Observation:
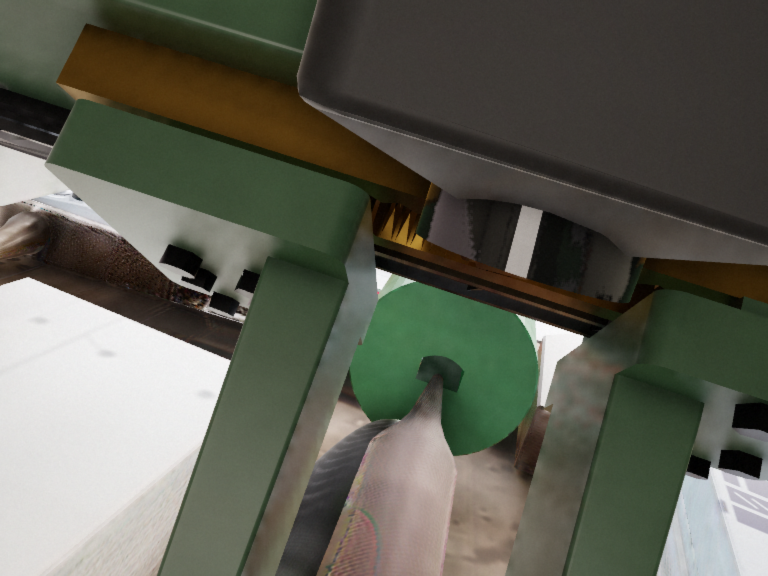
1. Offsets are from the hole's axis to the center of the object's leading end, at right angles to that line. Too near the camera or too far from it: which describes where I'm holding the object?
Too far from it.
